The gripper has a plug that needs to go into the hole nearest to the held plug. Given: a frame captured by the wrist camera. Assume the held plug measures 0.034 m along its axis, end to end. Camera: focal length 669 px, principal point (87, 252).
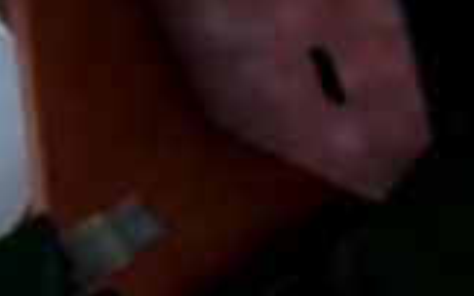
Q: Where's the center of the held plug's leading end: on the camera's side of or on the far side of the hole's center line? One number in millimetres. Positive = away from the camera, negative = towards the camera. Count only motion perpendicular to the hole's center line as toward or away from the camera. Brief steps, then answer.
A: Leading end at (149, 211), hole at (327, 76)
Gap along the axis ≈ 39.7 mm
Pushed straight in, it lands at (344, 77)
Its miss has a component of 13.0 px towards the camera
Scale that way ≈ 2.87 px/mm
Offset = 13.0 / 2.87 = 4.5 mm
Answer: -4.5
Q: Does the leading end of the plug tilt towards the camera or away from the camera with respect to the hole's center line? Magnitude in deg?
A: 13 degrees towards
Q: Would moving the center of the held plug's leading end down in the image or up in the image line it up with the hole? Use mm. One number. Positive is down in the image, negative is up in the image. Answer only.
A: -1.8
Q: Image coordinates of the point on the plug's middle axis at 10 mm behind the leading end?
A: (100, 245)
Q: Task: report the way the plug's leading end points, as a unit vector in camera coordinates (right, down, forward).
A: [0.80, -0.56, -0.19]
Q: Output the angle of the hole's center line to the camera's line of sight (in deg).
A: 64
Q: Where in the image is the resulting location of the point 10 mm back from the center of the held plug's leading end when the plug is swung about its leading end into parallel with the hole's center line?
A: (99, 245)
